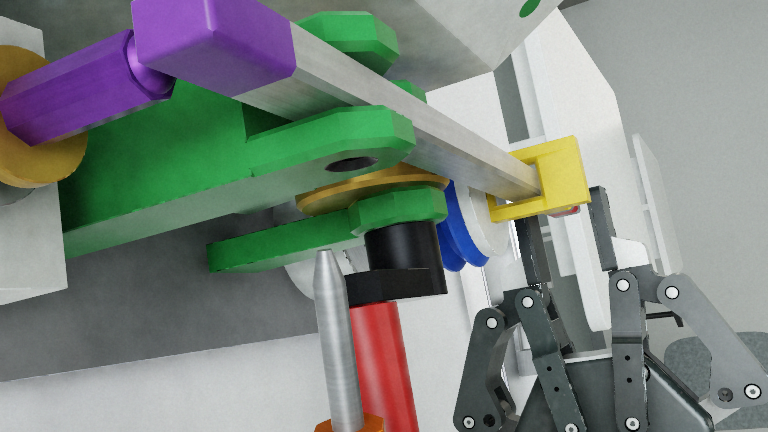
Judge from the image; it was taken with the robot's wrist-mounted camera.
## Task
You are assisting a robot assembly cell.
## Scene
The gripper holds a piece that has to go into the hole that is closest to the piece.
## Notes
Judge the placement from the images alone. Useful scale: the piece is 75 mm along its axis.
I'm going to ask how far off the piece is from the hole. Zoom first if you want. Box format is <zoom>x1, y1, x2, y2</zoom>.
<zoom>130, 62, 500, 432</zoom>
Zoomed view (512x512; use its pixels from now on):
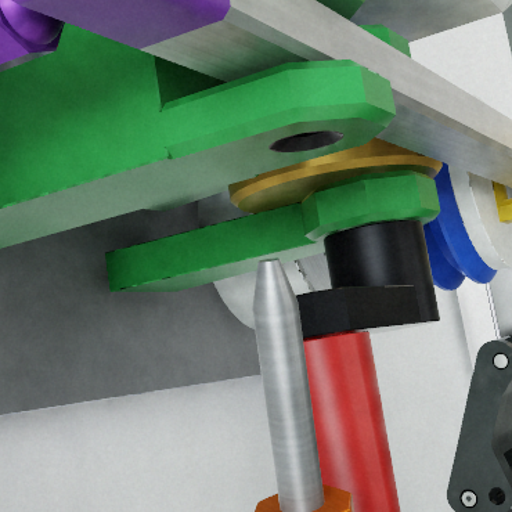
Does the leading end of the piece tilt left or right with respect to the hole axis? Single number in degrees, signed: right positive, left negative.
2
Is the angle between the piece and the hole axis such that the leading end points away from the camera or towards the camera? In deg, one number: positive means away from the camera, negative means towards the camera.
-15
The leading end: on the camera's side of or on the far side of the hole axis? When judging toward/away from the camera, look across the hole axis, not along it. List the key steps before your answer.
Leading end at (268, 260), hole at (306, 141)
Gap along the axis ≈ 16.5 mm
Pushed straight in, it lands at (249, 137)
Its miss has a component of 12.5 px towards the camera
Scale that way ≈ 1.84 px/mm
Offset = 12.5 / 1.84 = 6.8 mm
Final answer: camera's side
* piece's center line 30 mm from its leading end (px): (299, 482)
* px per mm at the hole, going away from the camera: 1.8
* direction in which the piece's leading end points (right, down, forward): [-0.13, -0.99, -0.10]
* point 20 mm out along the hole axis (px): (329, 282)
